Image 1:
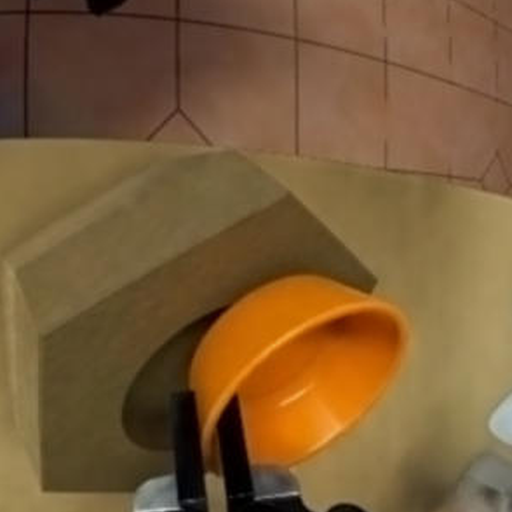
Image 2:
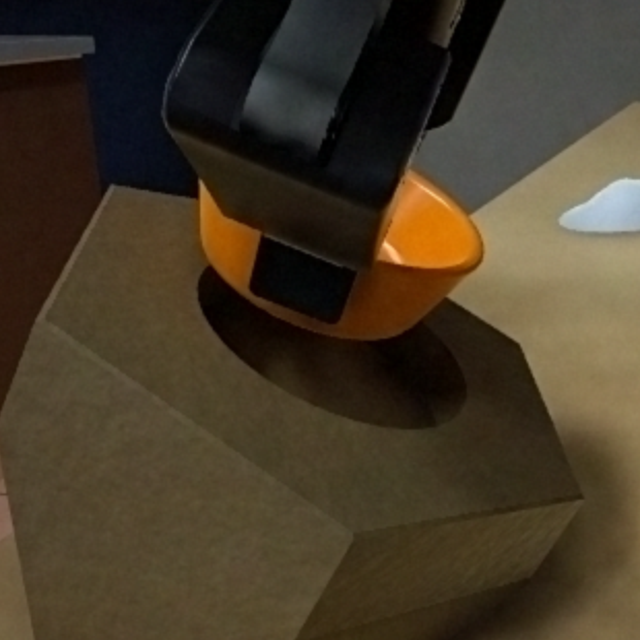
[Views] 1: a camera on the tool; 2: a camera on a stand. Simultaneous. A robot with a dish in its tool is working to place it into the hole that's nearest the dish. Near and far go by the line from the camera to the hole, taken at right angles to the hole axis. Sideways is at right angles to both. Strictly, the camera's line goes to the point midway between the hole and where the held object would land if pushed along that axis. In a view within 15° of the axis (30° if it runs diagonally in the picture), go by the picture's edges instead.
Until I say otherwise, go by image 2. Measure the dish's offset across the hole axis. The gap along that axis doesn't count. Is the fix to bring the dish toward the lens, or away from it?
Toward the lens, 18 mm.
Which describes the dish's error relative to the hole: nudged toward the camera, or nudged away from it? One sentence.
It's nudged away from the camera.
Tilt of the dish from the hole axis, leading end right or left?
right
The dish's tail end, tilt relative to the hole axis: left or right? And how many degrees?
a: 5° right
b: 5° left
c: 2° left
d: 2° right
c
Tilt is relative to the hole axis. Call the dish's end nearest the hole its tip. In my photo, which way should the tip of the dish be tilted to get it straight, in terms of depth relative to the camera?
Toward the camera
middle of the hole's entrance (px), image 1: (218, 383)
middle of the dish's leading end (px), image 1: (268, 345)
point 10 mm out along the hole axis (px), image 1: (233, 403)
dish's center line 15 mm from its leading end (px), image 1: (292, 375)
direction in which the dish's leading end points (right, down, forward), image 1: [-0.49, -0.67, 0.56]
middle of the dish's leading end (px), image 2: (312, 275)
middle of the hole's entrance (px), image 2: (339, 333)
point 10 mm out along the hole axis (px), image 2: (356, 301)
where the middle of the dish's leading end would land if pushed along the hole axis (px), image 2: (307, 285)
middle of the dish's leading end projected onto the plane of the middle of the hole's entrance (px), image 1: (263, 339)
